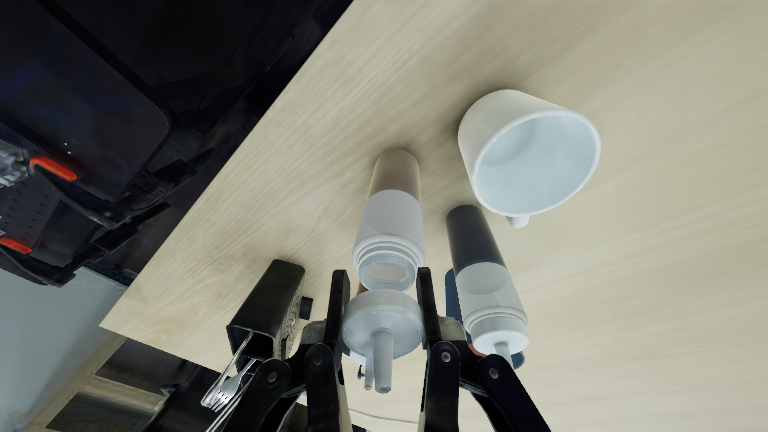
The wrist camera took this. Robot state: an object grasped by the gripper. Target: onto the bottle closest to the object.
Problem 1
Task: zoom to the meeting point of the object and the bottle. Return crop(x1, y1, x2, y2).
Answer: crop(290, 222, 500, 432)
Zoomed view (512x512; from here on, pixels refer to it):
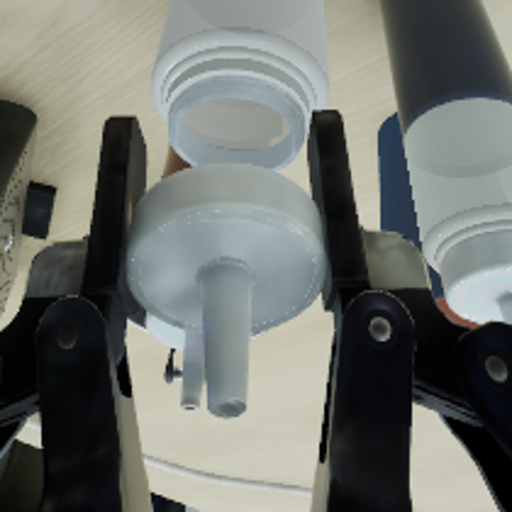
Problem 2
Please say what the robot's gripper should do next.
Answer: Tilt the object's back end 4.8° to the left and 9.6° away from the viewer, pivoting on its leading end. Shift the object 0.0041 m away from the viewer. Then push it straight on.
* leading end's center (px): x=226, y=231
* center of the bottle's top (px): x=234, y=139
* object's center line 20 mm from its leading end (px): x=226, y=325
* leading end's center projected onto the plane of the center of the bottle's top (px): x=235, y=128
